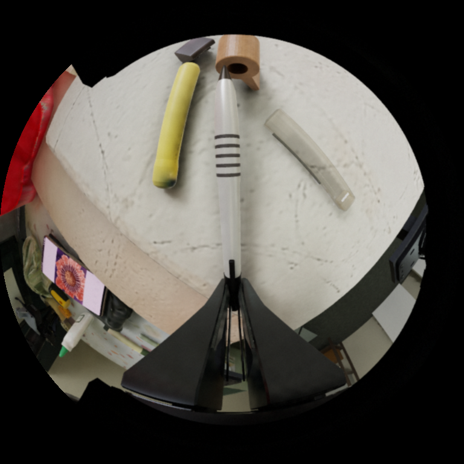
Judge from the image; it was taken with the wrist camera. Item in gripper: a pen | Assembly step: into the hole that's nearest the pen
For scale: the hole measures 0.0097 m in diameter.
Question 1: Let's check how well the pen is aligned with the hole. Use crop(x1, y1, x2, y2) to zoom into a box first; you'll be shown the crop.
crop(170, 20, 270, 120)
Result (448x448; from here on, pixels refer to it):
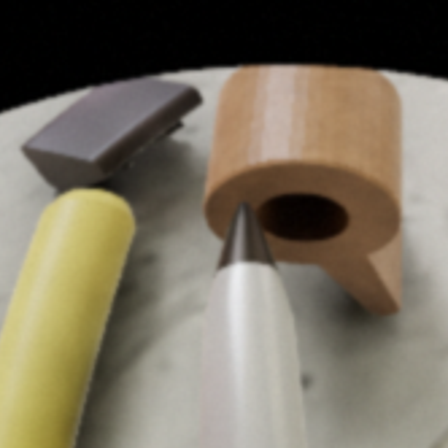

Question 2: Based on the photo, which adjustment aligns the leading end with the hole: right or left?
right

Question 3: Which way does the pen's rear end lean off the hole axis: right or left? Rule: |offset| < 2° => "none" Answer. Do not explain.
right

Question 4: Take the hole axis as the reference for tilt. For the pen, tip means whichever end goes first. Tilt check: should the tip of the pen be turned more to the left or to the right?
right

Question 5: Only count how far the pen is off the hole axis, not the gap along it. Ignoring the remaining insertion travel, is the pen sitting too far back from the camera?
No.

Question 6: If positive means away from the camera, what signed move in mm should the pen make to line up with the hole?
+5 mm
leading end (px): [244, 202]
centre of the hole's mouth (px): [302, 218]
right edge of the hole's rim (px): [349, 222]
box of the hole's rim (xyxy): [255, 193, 349, 241]
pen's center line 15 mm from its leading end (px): [248, 318]
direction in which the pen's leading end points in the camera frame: [-0.03, -0.90, -0.43]
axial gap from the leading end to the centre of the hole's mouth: 2 mm
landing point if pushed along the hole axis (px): [245, 191]
